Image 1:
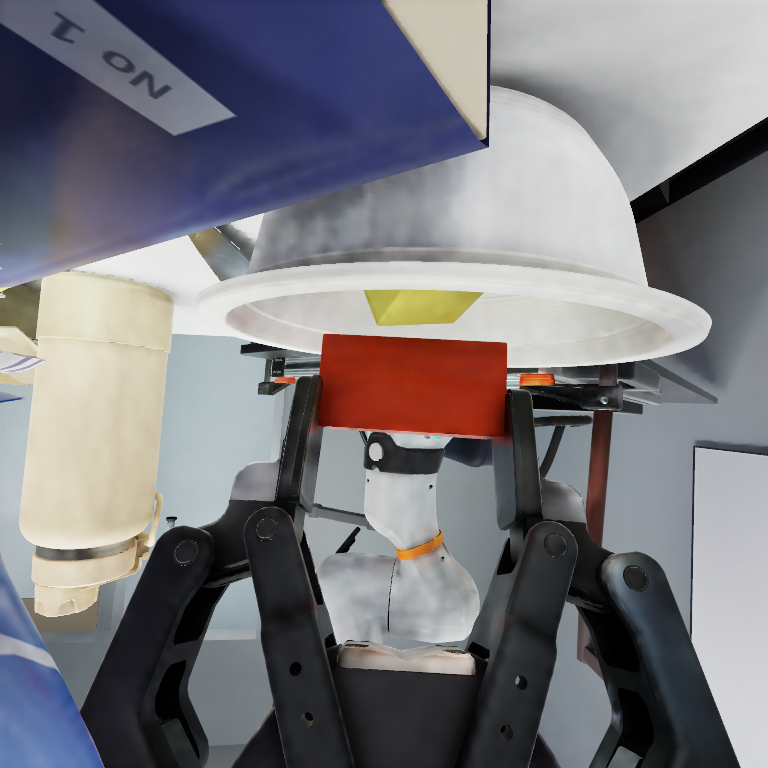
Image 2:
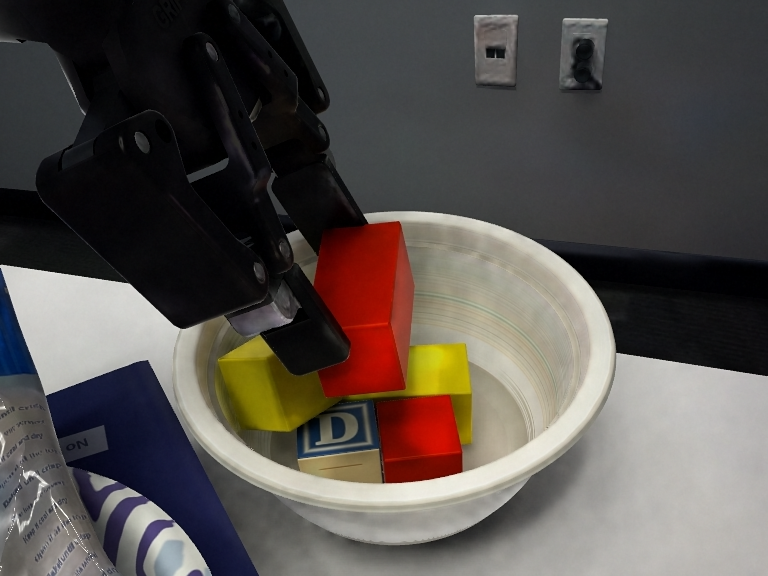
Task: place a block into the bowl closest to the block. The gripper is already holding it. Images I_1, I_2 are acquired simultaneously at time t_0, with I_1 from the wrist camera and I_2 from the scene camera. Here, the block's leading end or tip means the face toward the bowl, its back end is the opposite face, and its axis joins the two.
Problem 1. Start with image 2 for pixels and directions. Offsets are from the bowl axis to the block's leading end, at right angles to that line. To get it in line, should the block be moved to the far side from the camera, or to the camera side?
To the far side from the camera, 6 mm.
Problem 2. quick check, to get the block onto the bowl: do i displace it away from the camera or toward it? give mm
away from the camera, 6 mm
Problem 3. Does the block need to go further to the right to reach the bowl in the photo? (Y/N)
Y
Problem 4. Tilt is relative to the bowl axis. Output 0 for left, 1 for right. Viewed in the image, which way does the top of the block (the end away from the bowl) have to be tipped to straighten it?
1
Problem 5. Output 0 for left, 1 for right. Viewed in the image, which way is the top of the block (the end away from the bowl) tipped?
0
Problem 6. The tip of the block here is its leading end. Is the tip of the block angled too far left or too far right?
Too far right
